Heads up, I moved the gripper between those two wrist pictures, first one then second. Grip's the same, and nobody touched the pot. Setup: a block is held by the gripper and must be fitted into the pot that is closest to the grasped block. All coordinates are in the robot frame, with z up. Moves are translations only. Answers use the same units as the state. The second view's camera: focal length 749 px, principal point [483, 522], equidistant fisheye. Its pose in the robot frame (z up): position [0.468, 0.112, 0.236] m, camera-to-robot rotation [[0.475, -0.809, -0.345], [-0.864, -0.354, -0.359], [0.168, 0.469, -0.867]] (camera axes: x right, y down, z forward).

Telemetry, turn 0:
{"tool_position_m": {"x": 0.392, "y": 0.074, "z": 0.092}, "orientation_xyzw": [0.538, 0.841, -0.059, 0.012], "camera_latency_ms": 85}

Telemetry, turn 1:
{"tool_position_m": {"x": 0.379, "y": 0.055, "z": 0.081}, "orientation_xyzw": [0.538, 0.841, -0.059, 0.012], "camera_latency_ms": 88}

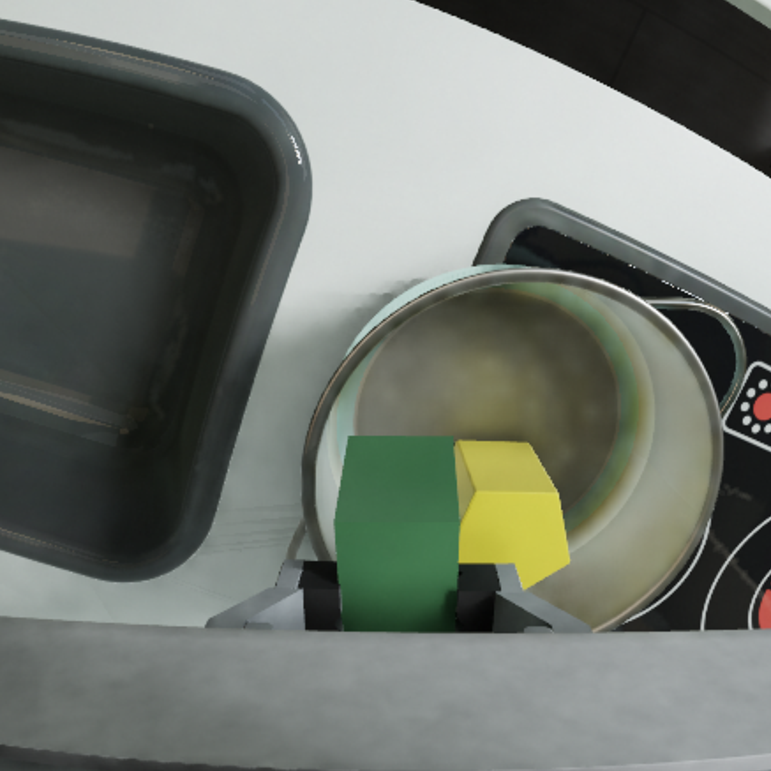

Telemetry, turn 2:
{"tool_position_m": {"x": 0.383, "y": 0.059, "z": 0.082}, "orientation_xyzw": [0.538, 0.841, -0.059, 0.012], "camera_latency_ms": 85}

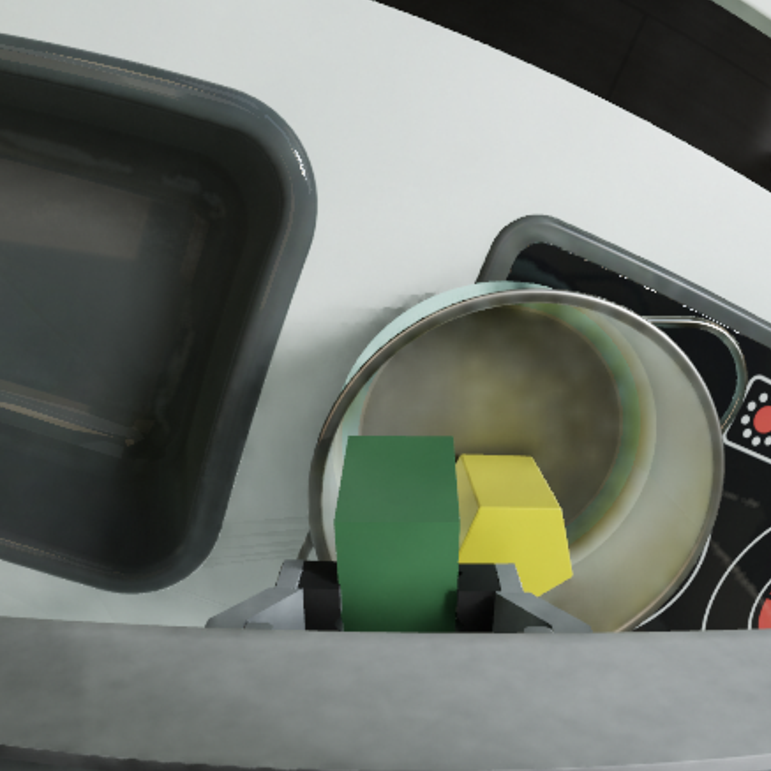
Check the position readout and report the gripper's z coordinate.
0.082
